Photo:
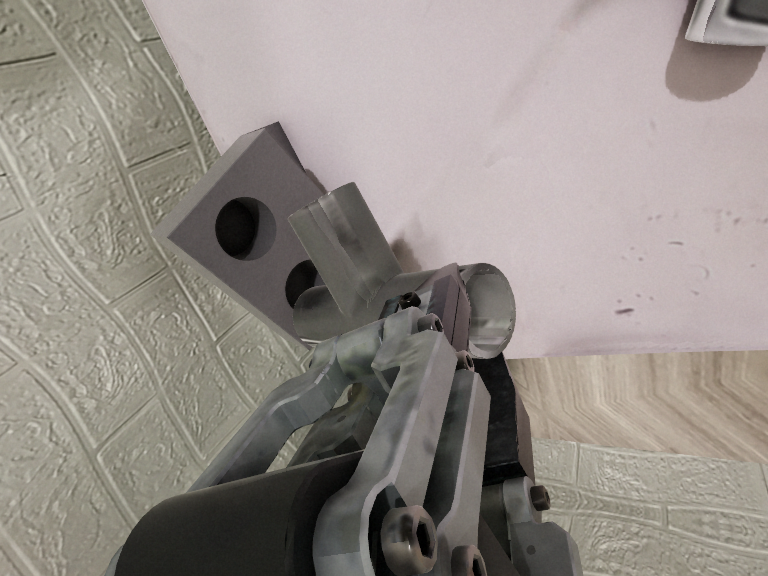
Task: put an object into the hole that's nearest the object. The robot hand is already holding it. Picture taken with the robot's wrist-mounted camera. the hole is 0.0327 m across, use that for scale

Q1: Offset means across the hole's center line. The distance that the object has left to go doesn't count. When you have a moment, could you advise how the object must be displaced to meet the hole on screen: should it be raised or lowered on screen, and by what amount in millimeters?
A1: Raised, 14 mm
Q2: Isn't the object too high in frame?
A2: No
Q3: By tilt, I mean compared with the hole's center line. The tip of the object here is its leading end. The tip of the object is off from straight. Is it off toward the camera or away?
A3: away
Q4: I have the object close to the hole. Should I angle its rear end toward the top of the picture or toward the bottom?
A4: Bottom
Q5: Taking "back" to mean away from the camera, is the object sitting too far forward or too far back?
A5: too far forward
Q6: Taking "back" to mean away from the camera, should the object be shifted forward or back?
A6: back
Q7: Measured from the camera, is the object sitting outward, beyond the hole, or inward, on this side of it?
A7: Inward
